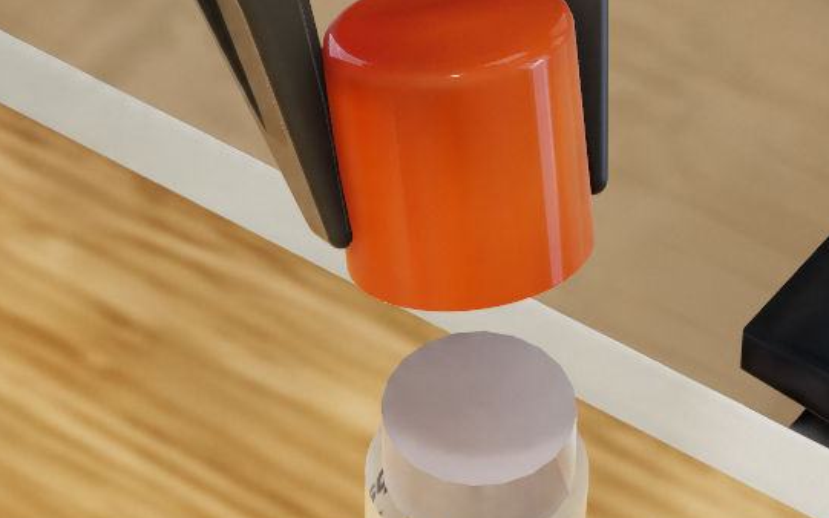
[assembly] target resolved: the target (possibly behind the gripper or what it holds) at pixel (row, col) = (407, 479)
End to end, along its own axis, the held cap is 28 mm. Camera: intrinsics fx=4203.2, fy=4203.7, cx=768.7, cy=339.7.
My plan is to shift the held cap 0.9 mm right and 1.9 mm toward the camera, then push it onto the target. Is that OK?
Not yet. Tilt the held cap's rear end 7 degrees right and 22 degrees toward the camera, pivoting on its bottom. Then make that move, and slide it straight on.
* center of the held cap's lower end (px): (471, 252)
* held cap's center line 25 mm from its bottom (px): (444, 42)
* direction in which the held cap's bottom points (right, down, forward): [0.08, 0.87, 0.49]
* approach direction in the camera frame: [-0.06, 0.62, 0.78]

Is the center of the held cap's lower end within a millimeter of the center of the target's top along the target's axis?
no
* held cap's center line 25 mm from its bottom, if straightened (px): (472, 96)
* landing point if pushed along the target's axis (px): (470, 393)
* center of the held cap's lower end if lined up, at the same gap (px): (479, 266)
